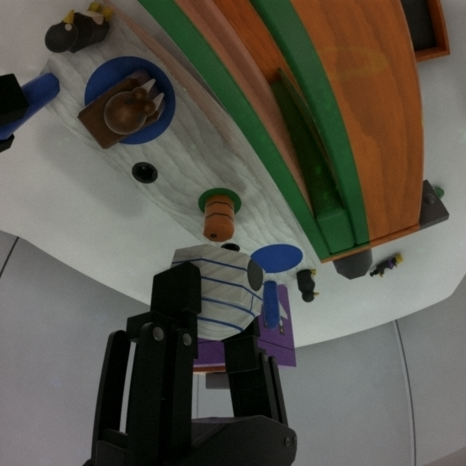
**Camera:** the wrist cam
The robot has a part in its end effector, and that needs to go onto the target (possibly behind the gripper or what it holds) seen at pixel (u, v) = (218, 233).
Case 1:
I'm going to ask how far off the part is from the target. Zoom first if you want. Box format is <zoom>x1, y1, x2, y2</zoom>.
<zoom>140, 190, 350, 400</zoom>
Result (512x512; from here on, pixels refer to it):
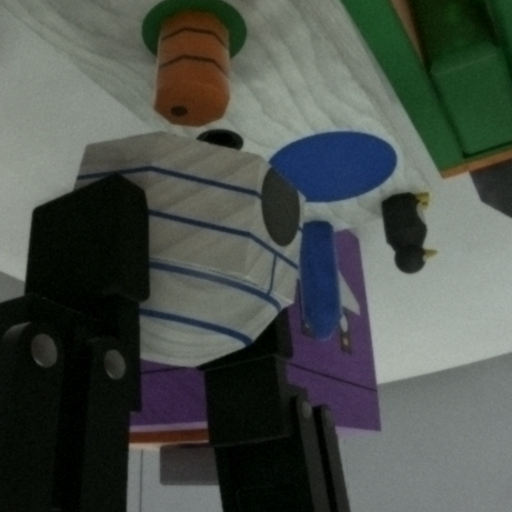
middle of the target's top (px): [191, 106]
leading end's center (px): [190, 187]
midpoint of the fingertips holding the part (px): [173, 252]
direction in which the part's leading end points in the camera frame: [0.15, -0.84, 0.52]
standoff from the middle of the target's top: 21.1 mm
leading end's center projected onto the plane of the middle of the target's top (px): [192, 95]
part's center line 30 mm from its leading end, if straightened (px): [188, 353]

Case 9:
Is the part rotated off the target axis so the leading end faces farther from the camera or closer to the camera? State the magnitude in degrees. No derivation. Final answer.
closer, 7°

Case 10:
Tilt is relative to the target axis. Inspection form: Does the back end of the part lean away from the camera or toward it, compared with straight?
The back end leans 7° away from the camera.

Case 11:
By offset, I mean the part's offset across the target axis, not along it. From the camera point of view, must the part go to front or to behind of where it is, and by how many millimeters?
To behind, 3.5 mm

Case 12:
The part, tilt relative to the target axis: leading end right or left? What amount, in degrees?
right, 9°

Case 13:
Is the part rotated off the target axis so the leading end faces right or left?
right
